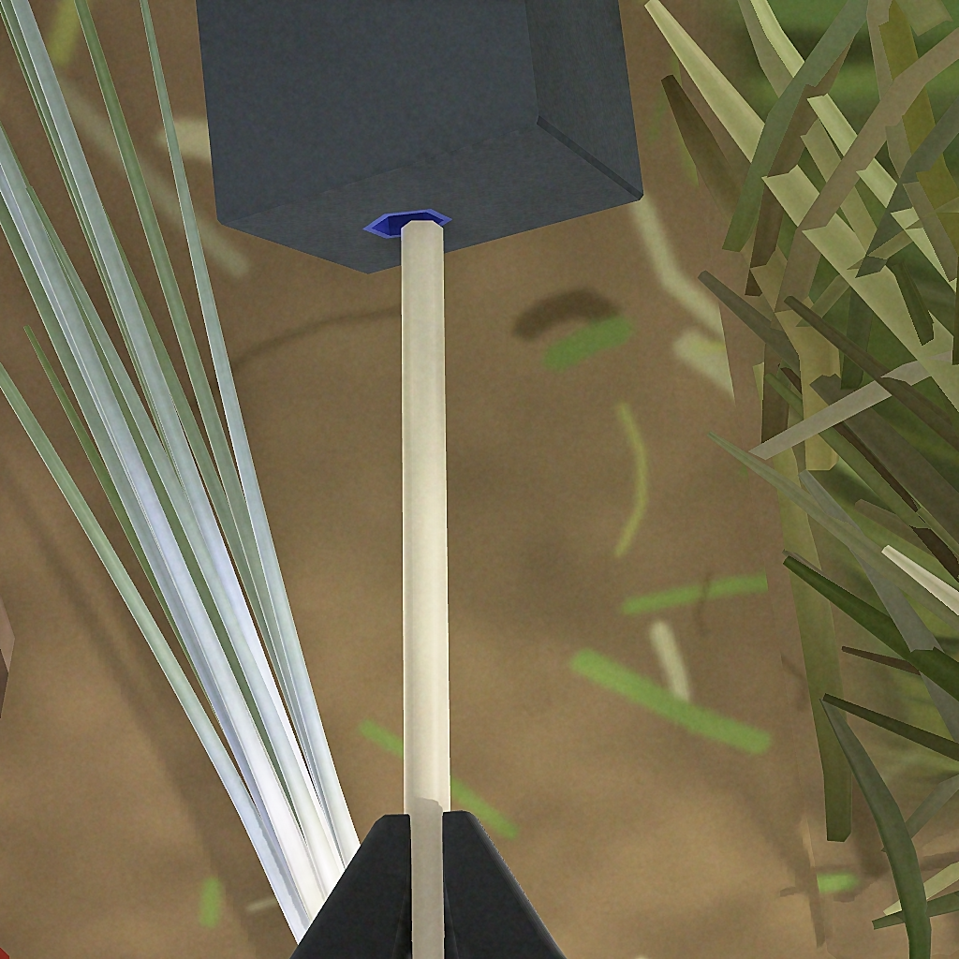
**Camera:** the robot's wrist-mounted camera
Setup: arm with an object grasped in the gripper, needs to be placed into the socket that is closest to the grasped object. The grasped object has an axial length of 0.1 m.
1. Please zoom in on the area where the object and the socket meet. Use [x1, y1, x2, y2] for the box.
[250, 150, 570, 470]
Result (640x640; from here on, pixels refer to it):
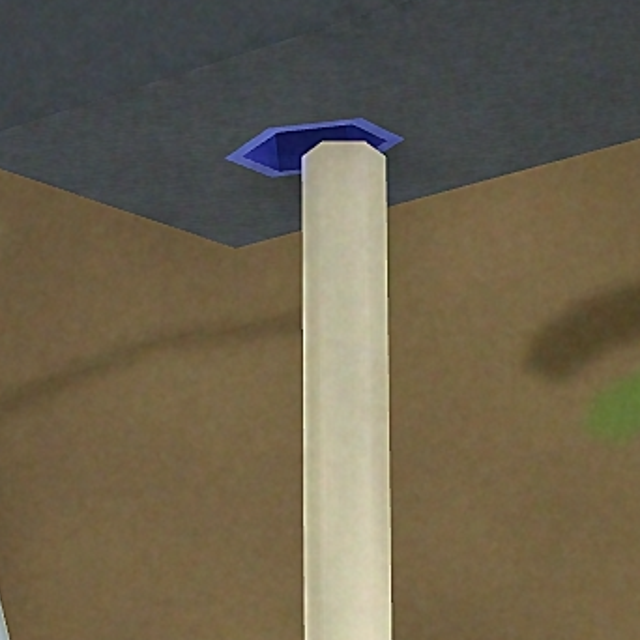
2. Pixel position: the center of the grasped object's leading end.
[344, 156]
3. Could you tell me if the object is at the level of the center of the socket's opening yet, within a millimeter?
yes
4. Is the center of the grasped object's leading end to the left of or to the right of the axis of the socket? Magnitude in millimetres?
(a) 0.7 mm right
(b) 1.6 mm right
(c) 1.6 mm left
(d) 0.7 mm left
b
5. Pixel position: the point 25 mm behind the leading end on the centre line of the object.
[347, 581]
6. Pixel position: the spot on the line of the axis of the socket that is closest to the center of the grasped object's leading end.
[315, 158]
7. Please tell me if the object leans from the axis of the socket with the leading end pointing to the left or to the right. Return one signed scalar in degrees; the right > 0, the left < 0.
6
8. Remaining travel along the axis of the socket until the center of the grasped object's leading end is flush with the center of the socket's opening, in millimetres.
0.6 mm
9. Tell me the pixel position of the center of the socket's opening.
[314, 148]
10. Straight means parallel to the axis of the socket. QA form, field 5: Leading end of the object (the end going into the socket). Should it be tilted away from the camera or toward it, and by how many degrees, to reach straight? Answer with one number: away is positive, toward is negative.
-6°
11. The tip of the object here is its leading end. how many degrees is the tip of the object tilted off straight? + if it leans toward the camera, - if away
-6°
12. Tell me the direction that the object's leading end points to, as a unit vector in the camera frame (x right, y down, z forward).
[-0.02, -0.98, 0.19]
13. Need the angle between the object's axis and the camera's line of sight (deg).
66 deg
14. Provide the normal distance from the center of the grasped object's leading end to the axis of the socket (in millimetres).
1.6 mm
